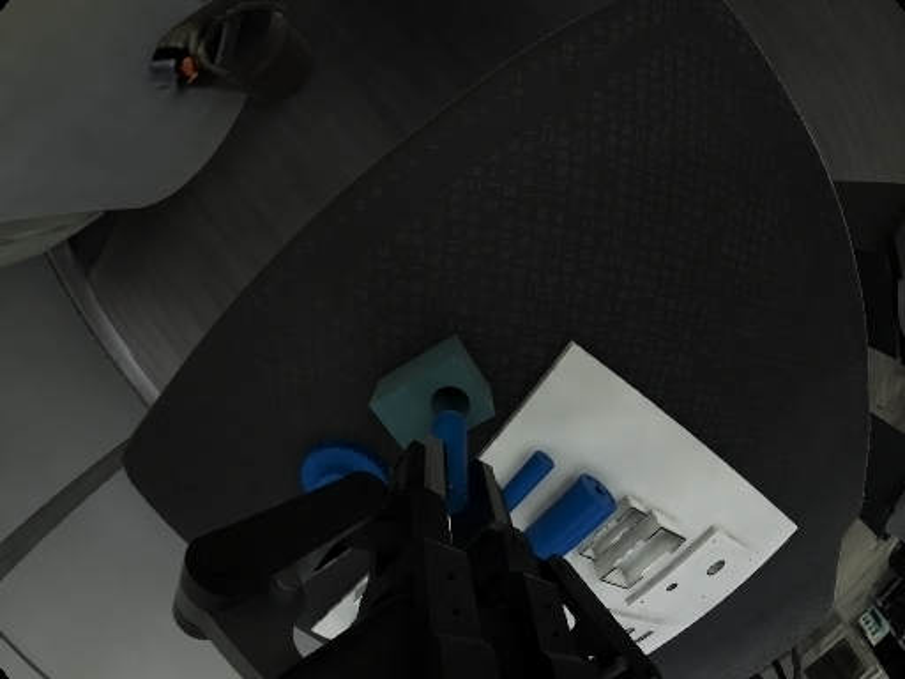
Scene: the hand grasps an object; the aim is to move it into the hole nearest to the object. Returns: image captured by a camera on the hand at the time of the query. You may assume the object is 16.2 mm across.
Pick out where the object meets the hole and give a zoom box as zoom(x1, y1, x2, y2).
zoom(350, 340, 530, 520)
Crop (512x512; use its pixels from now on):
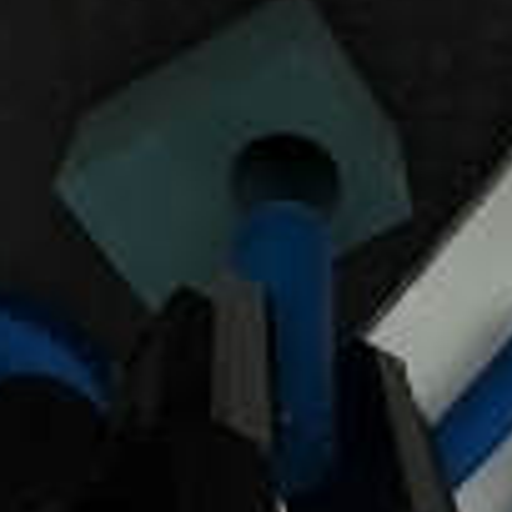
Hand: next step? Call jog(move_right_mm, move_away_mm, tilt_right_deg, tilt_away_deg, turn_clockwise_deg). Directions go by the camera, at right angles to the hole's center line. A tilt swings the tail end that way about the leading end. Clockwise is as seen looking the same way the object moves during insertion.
jog(0.0, -4.0, 0, -6, 0)
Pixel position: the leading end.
x=282, y=238
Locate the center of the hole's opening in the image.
x=283, y=184
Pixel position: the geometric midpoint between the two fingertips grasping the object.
x=276, y=389
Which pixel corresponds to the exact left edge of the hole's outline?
x=226, y=182
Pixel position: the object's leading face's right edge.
x=331, y=240
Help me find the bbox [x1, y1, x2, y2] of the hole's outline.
[227, 133, 341, 234]
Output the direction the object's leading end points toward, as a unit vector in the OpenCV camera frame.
[0.02, -0.40, 0.92]
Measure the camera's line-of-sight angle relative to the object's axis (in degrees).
35.9 degrees
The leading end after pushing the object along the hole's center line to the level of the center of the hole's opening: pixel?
x=283, y=205
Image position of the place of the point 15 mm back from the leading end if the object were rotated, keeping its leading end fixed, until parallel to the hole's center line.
x=280, y=287
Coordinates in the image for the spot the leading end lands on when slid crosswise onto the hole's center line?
x=282, y=217
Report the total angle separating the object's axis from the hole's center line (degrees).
6.0 degrees
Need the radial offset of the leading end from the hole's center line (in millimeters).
4.0 mm
